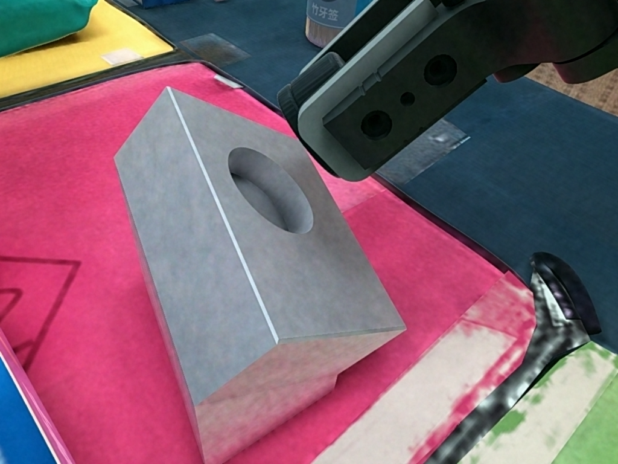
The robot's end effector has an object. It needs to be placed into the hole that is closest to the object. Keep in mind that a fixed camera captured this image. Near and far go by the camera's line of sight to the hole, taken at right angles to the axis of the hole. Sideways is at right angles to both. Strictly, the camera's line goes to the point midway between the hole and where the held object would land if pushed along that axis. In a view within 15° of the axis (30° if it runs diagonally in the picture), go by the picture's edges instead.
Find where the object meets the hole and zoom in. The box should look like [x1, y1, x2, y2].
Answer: [120, 10, 400, 290]
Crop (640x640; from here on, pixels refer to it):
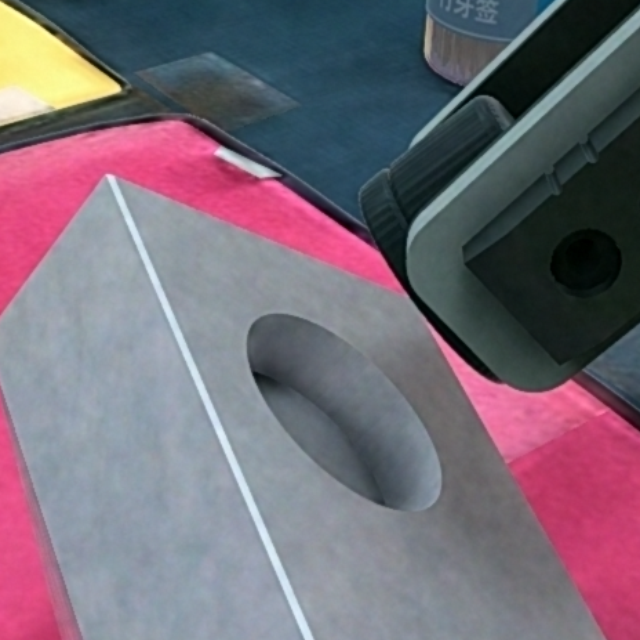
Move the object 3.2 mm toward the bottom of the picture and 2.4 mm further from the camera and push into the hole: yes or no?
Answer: No. Swing the object's rear end 7° toward the top of the picture and 7° nearer to the camera, pivoting on its leading end. Then make that move, and guide it straight in.
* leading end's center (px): (433, 288)
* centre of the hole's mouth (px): (349, 409)
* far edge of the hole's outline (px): (384, 373)
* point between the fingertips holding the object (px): (500, 231)
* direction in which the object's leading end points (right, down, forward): [-0.78, 0.54, 0.31]
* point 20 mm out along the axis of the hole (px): (455, 304)
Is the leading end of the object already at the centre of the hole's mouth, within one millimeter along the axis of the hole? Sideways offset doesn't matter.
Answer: no
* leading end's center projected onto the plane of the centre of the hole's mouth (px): (325, 397)
